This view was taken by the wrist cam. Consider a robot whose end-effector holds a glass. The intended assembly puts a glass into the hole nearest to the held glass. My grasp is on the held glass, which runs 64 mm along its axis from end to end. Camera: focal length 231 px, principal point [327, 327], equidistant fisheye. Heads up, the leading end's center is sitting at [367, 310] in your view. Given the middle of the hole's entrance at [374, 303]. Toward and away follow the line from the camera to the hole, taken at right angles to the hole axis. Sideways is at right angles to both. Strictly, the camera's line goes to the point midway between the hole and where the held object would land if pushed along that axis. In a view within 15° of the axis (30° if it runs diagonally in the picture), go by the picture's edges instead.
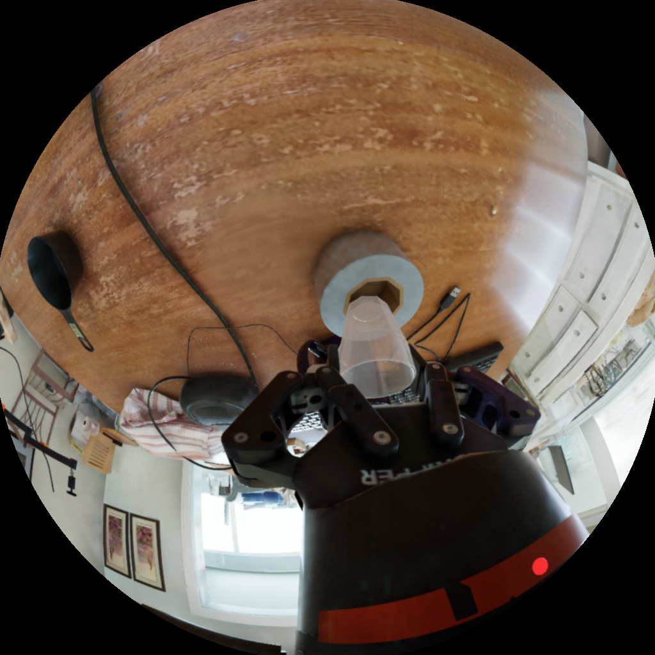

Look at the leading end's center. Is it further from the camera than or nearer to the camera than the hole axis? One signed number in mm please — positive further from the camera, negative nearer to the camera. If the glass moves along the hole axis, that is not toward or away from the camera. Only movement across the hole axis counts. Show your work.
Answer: Leading end at [367, 310], hole at [374, 303]
Gap along the axis ≈ 8.7 mm
Pushed straight in, it lands at [364, 304]
Its miss has a component of 3.9 px nearer to the camera
Scale that way ≈ 0.88 px/mm
Offset = 3.9 / 0.88 = 4.4 mm
=> -4.4

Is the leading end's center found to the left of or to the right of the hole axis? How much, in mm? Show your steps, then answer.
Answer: Leading end at [367, 310], hole at [374, 303]
Gap along the axis ≈ 8.7 mm
Pushed straight in, it lands at [364, 304]
Its miss has a component of 9.5 px to the left
Scale that way ≈ 1.2 px/mm
Offset = 9.5 / 1.2 = 7.9 mm
=> left, 7.9 mm
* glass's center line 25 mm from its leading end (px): [370, 334]
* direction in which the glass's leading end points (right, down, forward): [0.01, -0.74, 0.67]
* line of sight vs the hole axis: 43°
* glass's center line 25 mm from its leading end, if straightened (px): [376, 333]
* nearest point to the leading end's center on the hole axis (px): [377, 310]
